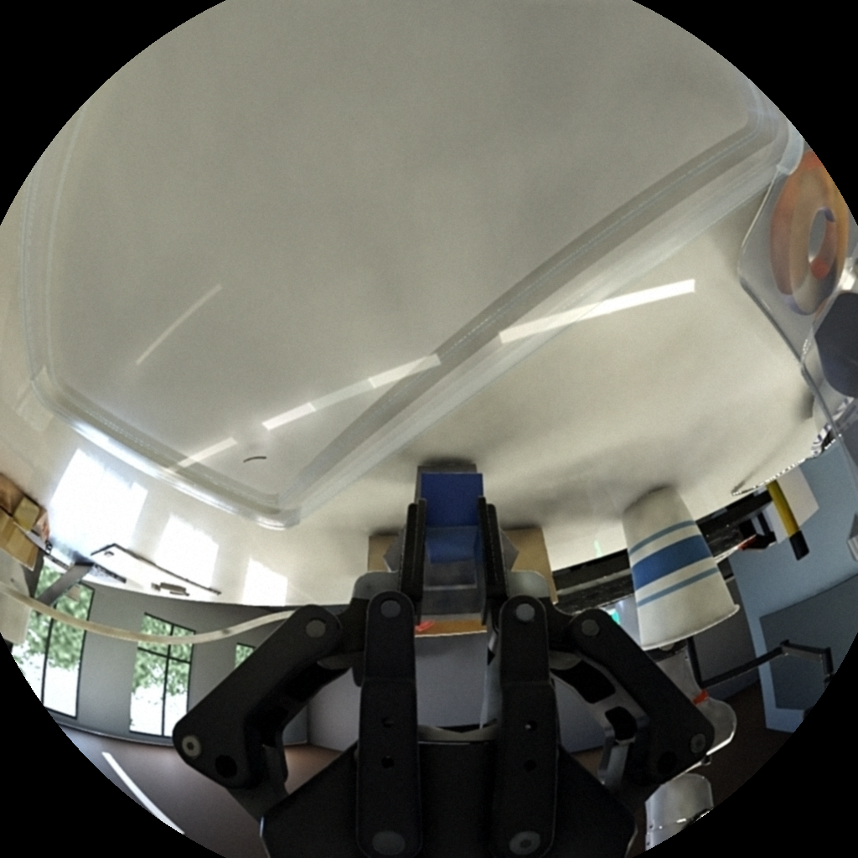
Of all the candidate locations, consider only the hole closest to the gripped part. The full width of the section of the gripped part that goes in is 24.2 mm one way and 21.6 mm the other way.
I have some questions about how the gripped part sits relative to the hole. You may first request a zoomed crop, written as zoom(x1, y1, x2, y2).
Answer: zoom(370, 480, 500, 610)
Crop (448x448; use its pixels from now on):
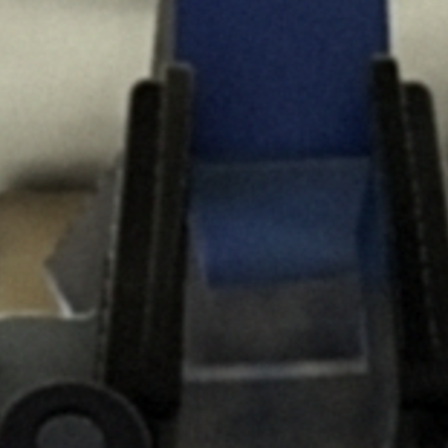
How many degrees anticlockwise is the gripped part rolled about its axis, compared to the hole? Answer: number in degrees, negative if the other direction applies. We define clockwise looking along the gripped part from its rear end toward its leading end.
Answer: 1
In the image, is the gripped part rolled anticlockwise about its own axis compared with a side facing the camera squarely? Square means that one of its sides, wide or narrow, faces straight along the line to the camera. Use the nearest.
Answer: yes
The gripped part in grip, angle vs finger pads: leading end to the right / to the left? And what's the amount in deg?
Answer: 3° right
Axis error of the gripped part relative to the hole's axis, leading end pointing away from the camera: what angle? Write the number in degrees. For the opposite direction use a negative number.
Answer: -9
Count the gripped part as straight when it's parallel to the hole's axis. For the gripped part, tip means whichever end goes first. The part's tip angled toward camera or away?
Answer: toward
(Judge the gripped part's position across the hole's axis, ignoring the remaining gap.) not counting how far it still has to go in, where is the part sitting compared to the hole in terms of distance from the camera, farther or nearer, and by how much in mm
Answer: farther, 5.1 mm
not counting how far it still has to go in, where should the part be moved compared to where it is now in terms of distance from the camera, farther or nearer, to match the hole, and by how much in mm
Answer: nearer, 5.1 mm
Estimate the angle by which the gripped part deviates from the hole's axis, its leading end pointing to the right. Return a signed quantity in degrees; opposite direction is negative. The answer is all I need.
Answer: 1
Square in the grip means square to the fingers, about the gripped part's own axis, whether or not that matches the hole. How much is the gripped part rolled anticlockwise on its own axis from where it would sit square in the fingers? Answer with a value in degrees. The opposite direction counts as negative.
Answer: 4
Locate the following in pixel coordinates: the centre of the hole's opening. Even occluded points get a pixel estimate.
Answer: (280, 261)
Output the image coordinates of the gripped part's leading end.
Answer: (283, 202)
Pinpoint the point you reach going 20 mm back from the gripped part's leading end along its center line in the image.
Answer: (285, 106)
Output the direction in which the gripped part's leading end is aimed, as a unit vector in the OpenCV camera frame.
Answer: [0.05, 0.78, 0.63]
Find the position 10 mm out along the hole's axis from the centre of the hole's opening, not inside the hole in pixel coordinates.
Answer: (281, 233)
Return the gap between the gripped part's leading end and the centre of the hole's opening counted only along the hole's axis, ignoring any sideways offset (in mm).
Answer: 7.5
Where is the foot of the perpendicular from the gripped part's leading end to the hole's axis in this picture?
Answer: (281, 240)
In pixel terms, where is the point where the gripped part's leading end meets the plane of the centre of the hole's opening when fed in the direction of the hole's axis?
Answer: (282, 224)
